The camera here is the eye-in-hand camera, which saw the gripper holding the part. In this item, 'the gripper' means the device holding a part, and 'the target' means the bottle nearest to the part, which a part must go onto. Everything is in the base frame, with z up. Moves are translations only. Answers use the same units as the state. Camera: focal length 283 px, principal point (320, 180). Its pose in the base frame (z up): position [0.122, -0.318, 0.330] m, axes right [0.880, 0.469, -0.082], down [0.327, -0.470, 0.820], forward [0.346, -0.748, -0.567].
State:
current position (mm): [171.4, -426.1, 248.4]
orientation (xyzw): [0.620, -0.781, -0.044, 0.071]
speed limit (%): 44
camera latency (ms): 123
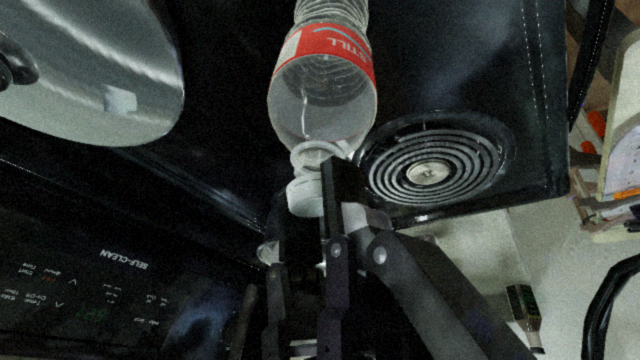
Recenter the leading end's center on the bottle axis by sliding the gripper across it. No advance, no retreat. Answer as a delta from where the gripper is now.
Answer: [0.3, 1.1, 0.0]
